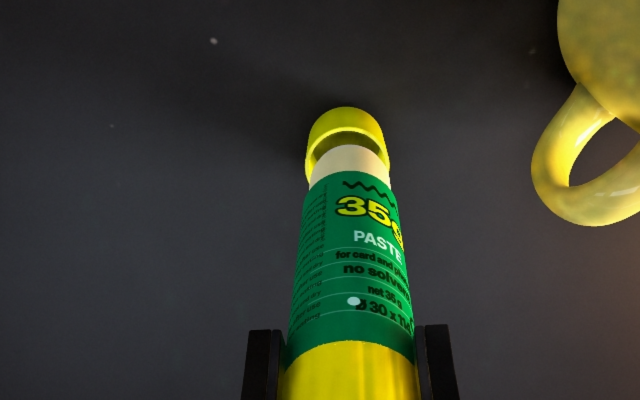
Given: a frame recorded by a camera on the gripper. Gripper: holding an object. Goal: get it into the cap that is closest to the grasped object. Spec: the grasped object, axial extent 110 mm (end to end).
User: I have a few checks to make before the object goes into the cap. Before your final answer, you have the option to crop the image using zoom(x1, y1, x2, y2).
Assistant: zoom(220, 60, 560, 400)
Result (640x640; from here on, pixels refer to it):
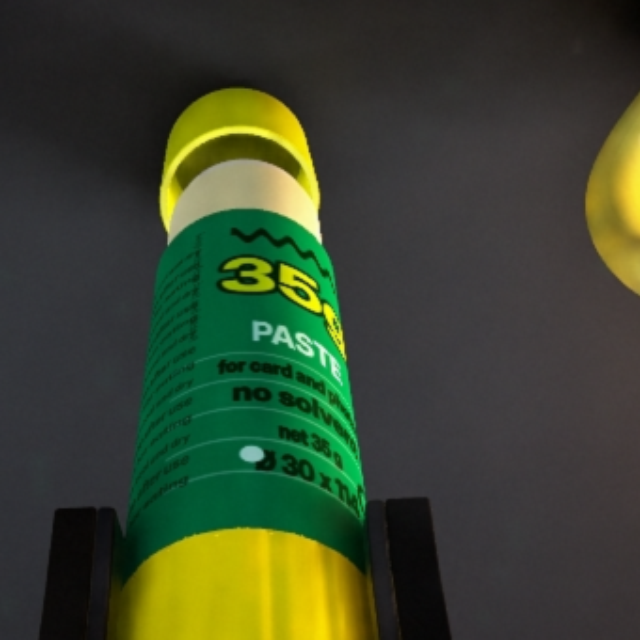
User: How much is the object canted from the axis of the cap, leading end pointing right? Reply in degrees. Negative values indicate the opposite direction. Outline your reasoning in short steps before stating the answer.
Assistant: Leading end at [243, 217]
50 mm back along its center line: [245, 383]
If it were straight, that would be at [252, 348]
The difference has a component of 9.0 px left
At about 6.93 px/mm, that's 9.0 / 6.93 = 1.3 mm
Its back end leans asin(1.3 / 50) = 1° that way, so its leading end points right
Answer: +1
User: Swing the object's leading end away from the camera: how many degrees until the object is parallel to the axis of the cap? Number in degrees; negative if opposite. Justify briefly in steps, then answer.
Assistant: Leading end at [243, 217]
50 mm back along its center line: [245, 383]
If it were straight, that would be at [252, 348]
The difference has a component of 35.8 px away from the camera
At about 6.04 px/mm, that's 35.8 / 6.04 = 5.9 mm
Its back end leans asin(5.9 / 50) = 7° that way, so its leading end points towards the camera
Answer: +7
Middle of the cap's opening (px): [239, 202]
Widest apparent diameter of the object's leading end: 134 px
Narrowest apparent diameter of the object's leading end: 117 px
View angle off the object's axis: 29°
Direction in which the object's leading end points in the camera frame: [0.04, -0.52, 0.85]
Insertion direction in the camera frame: [0.02, -0.41, 0.91]
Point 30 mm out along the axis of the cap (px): [243, 267]
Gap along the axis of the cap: 8.6 mm
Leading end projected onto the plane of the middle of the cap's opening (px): [242, 201]
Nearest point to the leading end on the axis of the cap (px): [240, 219]
